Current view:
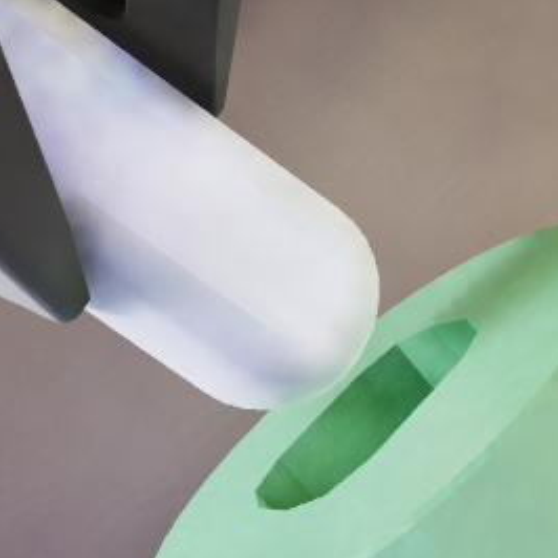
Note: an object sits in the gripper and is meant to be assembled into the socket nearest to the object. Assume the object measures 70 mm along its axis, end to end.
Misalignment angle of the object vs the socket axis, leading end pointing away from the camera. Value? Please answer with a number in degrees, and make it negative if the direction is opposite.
2
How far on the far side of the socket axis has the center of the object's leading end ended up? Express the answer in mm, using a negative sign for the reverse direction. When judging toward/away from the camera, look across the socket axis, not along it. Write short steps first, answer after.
Leading end at (351, 356), socket at (364, 411)
Gap along the axis ≈ 4.8 mm
Pushed straight in, it lands at (379, 389)
Its miss has a component of 6.4 px away from the camera
Scale that way ≈ 2.63 px/mm
Offset = 6.4 / 2.63 = 2.4 mm
Answer: 2.4
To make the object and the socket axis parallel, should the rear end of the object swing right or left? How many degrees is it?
right, 14°
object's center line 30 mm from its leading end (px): (116, 188)
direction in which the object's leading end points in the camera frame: [0.80, 0.58, 0.15]
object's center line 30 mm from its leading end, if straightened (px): (165, 135)
